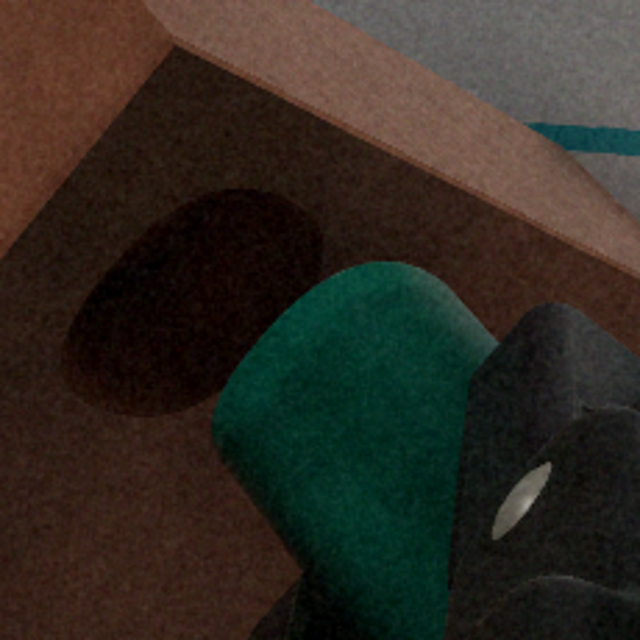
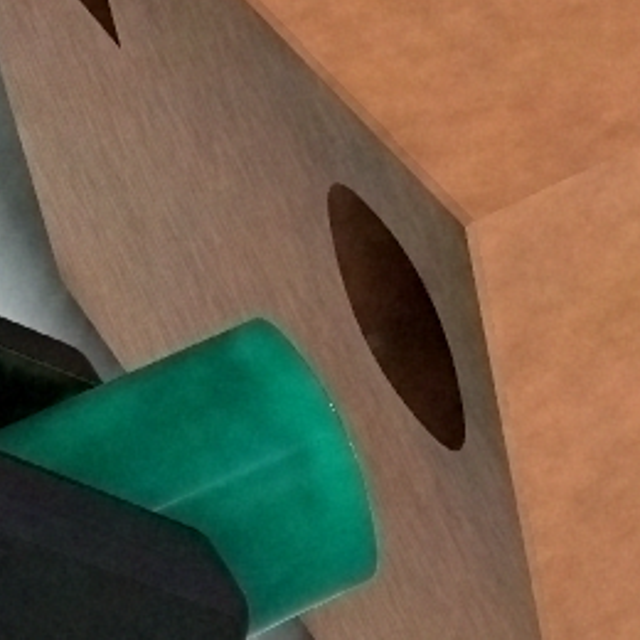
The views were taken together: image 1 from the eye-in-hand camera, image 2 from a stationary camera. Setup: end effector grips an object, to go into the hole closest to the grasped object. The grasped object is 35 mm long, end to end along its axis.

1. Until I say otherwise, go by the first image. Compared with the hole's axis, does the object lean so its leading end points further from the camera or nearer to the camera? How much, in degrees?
1° further
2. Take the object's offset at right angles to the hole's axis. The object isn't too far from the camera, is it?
Yes, it is.
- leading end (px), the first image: [335, 370]
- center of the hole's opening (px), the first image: [196, 305]
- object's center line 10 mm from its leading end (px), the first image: [417, 471]
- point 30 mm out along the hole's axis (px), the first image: [450, 626]
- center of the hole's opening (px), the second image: [394, 316]
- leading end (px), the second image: [316, 445]
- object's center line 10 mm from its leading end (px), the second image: [186, 505]
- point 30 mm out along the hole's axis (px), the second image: [3, 499]
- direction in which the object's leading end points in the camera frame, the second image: [0.89, -0.35, 0.29]
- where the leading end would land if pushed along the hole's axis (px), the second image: [425, 393]
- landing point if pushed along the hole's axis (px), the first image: [268, 289]
